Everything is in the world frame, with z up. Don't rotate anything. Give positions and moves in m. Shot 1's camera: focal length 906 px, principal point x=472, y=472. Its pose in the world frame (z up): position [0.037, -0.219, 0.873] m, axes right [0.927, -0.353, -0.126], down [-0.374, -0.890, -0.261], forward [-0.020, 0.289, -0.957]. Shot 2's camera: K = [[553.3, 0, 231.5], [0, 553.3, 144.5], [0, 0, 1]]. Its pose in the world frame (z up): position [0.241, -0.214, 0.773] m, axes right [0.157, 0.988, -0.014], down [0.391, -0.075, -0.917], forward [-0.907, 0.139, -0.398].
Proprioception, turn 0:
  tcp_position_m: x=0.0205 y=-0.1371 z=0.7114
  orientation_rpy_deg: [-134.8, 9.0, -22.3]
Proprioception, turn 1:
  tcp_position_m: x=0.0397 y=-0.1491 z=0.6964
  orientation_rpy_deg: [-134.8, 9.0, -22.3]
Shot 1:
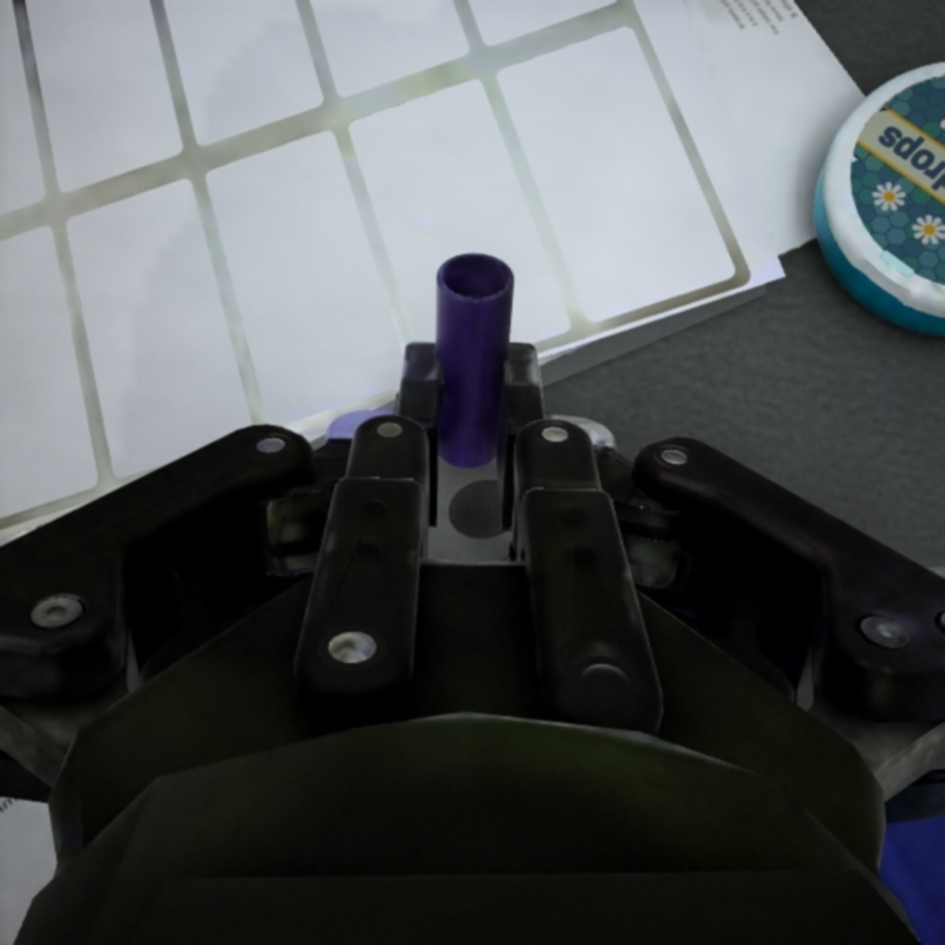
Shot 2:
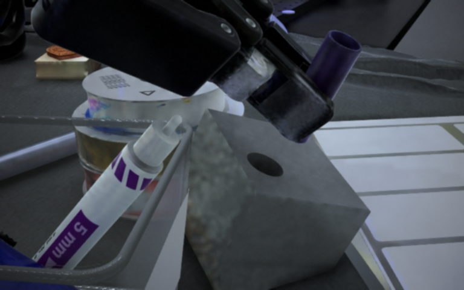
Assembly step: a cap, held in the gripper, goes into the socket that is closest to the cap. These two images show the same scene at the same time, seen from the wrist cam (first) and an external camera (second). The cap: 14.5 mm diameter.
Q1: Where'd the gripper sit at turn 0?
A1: x=0.0205 y=-0.1371 z=0.7114
